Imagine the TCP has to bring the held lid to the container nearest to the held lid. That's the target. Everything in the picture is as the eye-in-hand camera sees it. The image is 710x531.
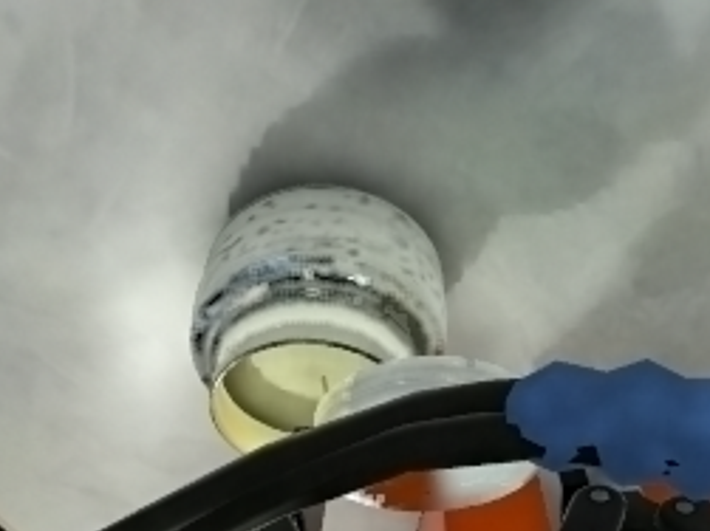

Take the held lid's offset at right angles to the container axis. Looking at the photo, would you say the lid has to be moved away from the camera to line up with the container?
Yes

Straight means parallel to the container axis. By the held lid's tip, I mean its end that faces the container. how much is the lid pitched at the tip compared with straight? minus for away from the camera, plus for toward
+8°

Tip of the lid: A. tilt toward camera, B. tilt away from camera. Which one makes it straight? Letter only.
B

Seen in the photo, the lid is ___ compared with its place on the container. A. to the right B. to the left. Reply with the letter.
A
